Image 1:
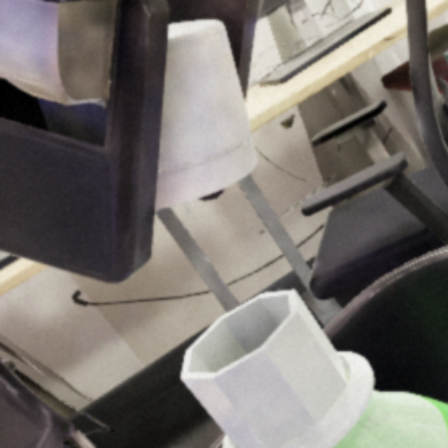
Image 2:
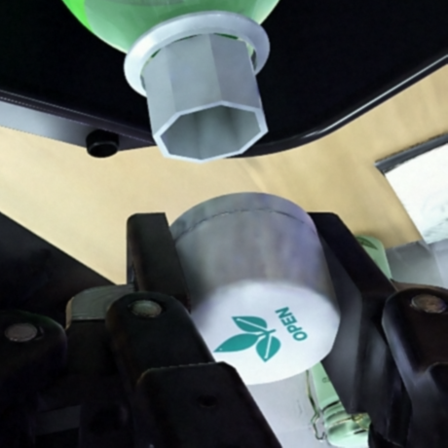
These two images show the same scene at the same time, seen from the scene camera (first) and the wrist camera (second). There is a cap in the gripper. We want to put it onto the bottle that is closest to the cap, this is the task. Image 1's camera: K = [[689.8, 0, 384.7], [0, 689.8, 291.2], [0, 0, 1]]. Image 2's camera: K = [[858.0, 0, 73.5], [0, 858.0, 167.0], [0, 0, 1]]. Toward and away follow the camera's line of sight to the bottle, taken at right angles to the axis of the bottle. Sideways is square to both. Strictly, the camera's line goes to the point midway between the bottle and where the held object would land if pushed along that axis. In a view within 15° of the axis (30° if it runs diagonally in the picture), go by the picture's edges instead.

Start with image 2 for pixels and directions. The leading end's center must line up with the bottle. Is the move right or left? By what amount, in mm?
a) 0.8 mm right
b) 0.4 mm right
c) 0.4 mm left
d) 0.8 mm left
d
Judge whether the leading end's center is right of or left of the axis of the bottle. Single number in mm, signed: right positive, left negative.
0.8
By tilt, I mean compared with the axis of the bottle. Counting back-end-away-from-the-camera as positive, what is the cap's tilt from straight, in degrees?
-19 degrees
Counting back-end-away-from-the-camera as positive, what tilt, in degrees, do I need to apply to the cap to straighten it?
19 degrees
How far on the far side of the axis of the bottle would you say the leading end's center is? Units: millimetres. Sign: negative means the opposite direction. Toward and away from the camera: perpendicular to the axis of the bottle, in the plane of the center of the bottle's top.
-5.0
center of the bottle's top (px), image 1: (239,332)
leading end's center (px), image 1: (163,180)
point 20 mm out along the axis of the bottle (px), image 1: (170,238)
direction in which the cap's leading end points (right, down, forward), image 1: [0.15, 0.88, 0.46]
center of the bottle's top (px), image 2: (210,133)
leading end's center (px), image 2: (236,247)
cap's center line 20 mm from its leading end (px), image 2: (255,333)
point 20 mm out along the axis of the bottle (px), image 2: (226,219)
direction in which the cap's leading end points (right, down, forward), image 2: [-0.01, -0.66, 0.75]
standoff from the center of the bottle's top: 28.5 mm
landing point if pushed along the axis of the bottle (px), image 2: (212,121)
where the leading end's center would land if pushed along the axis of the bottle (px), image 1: (263,322)
